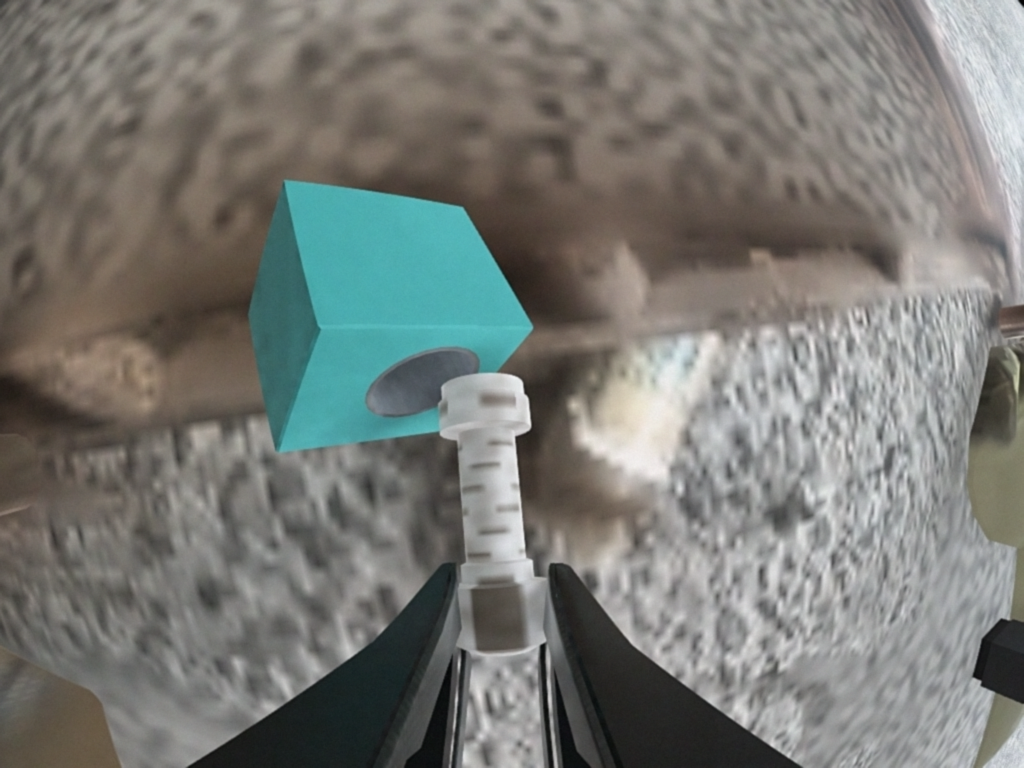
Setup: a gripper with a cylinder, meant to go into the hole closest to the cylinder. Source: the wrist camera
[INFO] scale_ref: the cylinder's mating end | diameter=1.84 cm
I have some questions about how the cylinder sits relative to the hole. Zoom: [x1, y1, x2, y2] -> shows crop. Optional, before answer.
[240, 218, 790, 768]
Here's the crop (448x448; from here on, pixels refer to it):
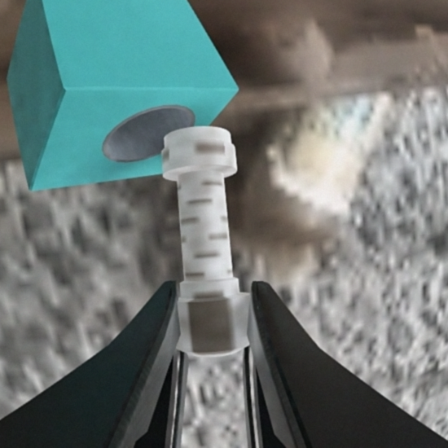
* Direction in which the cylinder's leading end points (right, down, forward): [-0.09, -0.95, 0.31]
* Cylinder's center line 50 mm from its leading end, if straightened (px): [287, 318]
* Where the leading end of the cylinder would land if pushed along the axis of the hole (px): [189, 120]

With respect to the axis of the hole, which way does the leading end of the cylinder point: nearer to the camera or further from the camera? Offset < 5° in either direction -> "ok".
Nearer

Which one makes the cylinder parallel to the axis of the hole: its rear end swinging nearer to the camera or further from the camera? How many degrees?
Nearer, 6.5°
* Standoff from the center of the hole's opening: 5 mm
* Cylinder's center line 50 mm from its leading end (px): [213, 335]
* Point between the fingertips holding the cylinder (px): [212, 302]
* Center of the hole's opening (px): [149, 135]

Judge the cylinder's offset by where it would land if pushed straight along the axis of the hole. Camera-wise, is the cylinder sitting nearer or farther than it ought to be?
farther

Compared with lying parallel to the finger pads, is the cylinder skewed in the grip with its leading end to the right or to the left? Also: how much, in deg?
Left, 4.7°

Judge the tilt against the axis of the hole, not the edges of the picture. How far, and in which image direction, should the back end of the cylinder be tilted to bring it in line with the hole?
20.2° to the right

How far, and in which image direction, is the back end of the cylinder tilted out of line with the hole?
20.2° to the left
